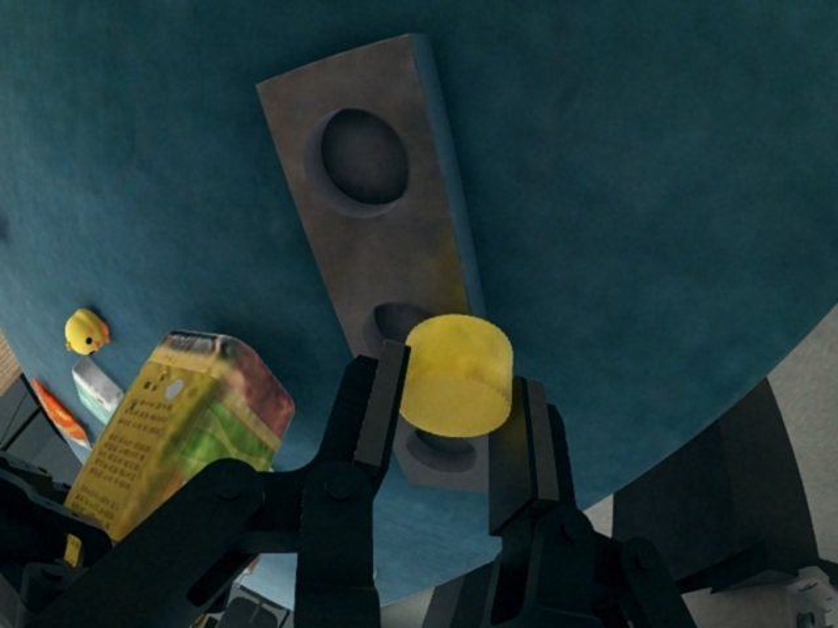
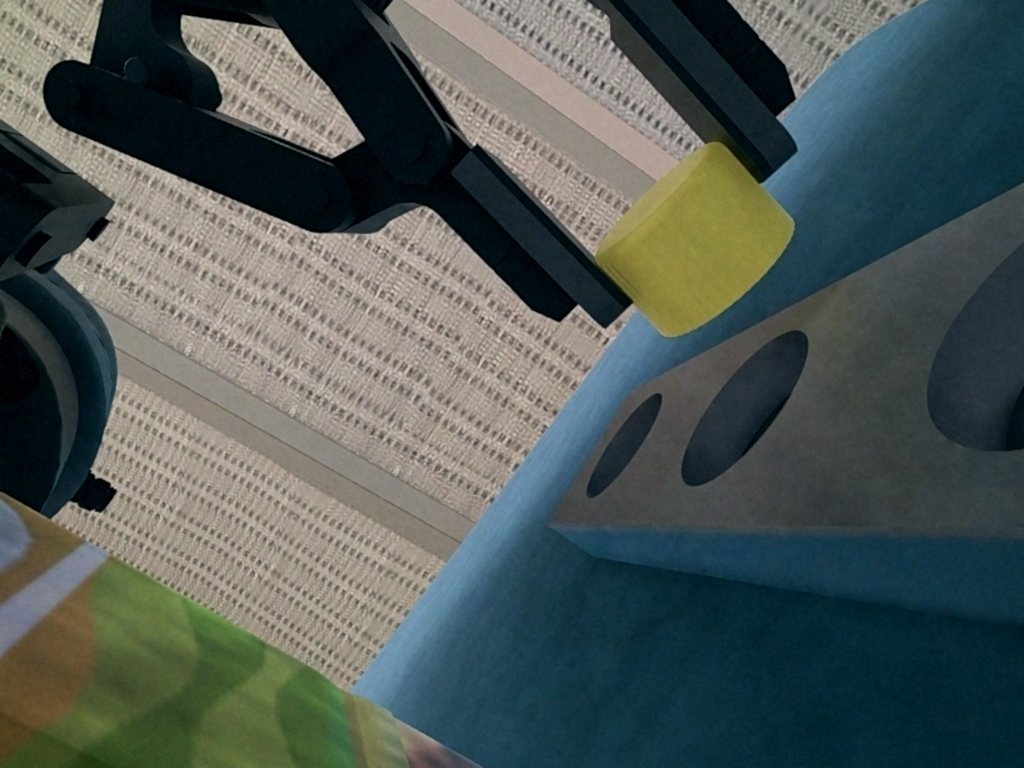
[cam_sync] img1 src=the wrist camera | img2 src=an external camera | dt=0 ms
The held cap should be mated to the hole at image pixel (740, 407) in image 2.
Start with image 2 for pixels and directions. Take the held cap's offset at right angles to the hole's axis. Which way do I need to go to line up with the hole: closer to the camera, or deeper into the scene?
Closer to the camera.
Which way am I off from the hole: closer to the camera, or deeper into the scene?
Deeper into the scene.
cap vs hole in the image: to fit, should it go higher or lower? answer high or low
low
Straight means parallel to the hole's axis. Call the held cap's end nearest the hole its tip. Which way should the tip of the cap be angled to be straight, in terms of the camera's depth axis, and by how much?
Toward the camera, 6°
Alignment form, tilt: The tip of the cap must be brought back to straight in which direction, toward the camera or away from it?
The tip must be brought back 6° toward the camera.
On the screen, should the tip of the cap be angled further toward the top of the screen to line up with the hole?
Yes
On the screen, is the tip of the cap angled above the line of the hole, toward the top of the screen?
No
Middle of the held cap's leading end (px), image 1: (458, 351)
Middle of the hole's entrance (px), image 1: (406, 341)
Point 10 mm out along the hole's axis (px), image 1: (396, 361)
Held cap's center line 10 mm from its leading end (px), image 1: (455, 380)
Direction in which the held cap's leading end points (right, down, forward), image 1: [0.15, -0.70, 0.70]
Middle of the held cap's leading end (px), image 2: (724, 278)
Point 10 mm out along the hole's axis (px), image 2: (691, 373)
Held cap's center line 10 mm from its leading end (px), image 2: (688, 239)
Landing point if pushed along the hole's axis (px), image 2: (778, 316)
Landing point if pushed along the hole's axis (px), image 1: (467, 325)
